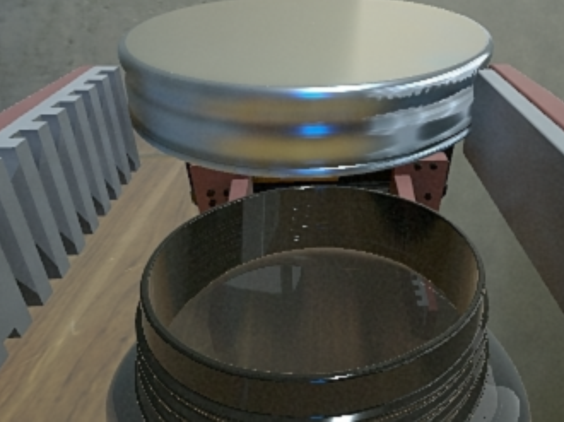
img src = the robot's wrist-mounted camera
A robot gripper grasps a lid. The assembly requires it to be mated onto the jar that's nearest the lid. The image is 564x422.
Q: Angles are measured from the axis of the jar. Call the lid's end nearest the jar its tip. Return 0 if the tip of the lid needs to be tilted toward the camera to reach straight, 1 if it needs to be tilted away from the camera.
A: 0

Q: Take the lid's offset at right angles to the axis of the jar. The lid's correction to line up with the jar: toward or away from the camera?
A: Toward

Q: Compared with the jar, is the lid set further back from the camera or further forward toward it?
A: Further back
